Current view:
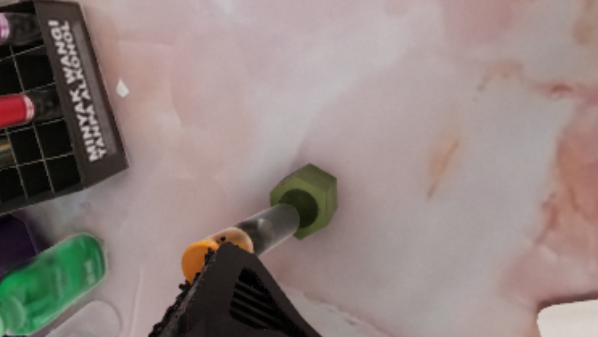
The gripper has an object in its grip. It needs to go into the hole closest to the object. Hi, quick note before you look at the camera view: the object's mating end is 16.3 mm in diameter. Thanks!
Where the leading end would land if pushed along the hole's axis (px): (286, 216)

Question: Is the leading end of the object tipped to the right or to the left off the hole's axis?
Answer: Right

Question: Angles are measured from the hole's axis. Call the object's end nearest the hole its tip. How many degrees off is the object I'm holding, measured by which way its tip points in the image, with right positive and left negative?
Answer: 4.8°
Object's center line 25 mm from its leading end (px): (266, 229)
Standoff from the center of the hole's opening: 4.0 mm
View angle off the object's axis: 22.4°
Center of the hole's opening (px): (297, 208)
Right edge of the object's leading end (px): (300, 221)

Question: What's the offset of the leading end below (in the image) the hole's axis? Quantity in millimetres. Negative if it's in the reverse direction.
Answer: 4.8

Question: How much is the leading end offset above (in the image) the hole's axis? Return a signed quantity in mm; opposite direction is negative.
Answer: -4.8

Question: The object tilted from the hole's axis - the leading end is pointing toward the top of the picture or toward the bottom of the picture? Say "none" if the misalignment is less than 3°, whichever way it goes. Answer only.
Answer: Down

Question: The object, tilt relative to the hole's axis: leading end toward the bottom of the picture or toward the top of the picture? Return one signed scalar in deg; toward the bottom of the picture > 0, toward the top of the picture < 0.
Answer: 6.9
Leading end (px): (284, 219)
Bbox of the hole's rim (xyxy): [278, 189, 318, 228]
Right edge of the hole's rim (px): (318, 211)
